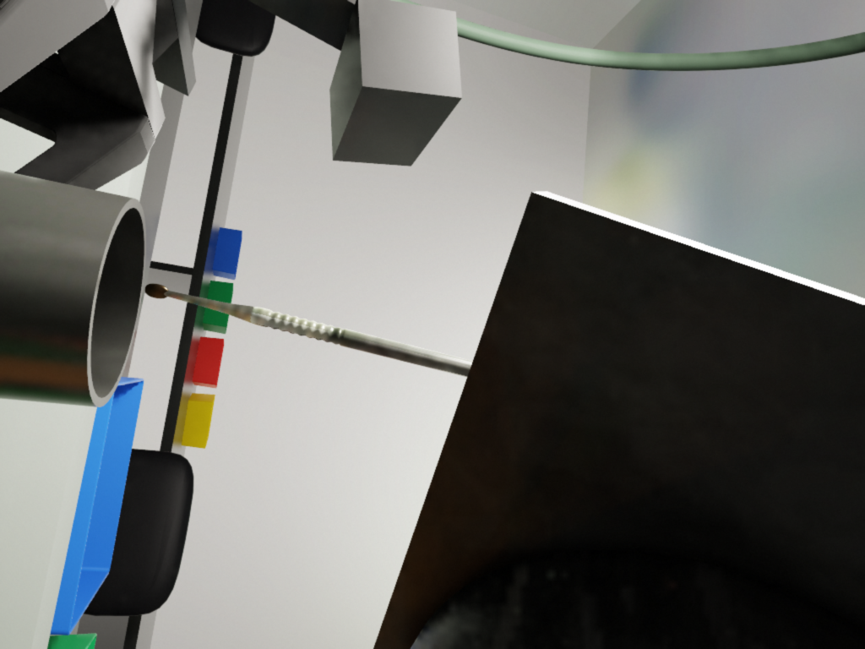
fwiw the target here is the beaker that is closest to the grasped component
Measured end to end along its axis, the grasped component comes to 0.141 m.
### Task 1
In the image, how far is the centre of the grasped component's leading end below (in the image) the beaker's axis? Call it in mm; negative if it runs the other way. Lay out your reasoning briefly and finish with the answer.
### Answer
Leading end at (145,288), beaker at (120,302)
Gap along the axis ≈ 4.0 mm
Pushed straight in, it lands at (126,285)
Its miss has a component of 17.9 px up in the image
Scale that way ≈ 4.49 px/mm
Offset = 17.9 / 4.49 = 4.0 mm
Answer: -4.0
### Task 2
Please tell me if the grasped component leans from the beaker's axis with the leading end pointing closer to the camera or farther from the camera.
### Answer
farther
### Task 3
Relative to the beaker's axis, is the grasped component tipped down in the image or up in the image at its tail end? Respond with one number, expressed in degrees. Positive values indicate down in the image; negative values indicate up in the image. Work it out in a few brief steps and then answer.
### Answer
Leading end at (145,288)
50 mm back along its center line: (360,342)
If it were straight, that would be at (360,322)
The difference has a component of 19.5 px down in the image
At about 4.07 px/mm, that's 19.5 / 4.07 = 4.8 mm
Its tail end leans asin(4.8 / 50) = 6° that way, so its leading end points up in the image
Answer: 6
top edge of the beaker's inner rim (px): (136,208)
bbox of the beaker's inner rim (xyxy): [90, 208, 144, 397]
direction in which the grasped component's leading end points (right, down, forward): [-0.96, -0.25, -0.12]
